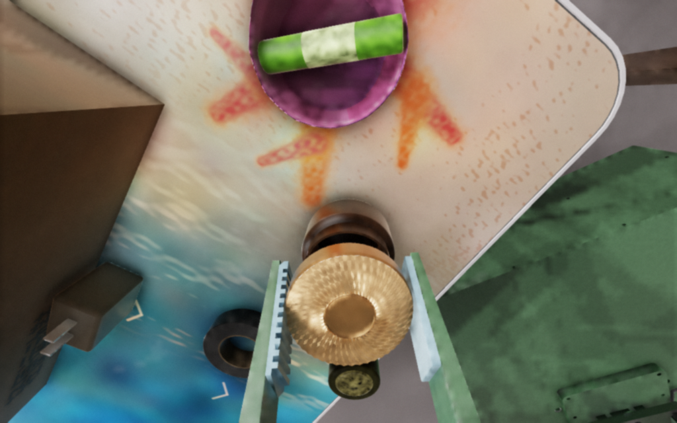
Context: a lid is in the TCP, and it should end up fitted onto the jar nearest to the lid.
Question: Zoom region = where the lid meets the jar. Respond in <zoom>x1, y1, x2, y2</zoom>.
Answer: <zoom>240, 180, 430, 370</zoom>
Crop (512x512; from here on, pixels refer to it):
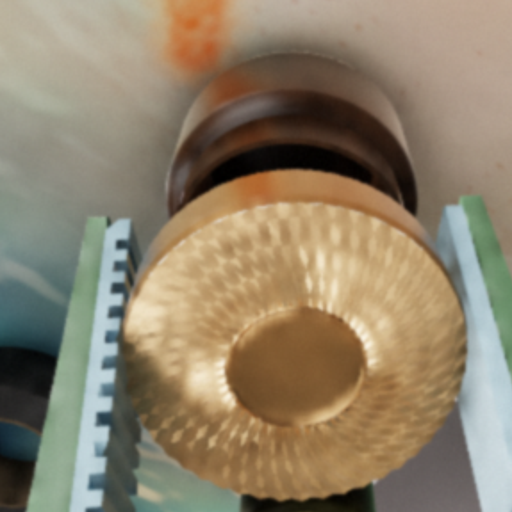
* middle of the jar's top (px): (290, 241)
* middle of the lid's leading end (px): (291, 317)
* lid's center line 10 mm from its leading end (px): (294, 353)
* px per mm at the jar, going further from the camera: 4.2
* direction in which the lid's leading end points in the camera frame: [-0.02, -0.27, 0.96]
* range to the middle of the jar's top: 15.0 cm
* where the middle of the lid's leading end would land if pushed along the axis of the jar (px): (292, 241)

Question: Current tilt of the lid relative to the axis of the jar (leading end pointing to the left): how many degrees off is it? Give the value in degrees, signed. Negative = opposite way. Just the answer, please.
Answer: 3

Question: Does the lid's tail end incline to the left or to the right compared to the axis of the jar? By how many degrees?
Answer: right, 3 degrees

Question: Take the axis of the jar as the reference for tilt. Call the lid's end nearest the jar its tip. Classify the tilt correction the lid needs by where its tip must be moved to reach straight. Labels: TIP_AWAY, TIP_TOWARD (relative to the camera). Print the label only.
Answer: TIP_TOWARD

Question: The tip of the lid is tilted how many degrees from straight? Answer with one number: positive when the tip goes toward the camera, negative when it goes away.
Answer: -7°
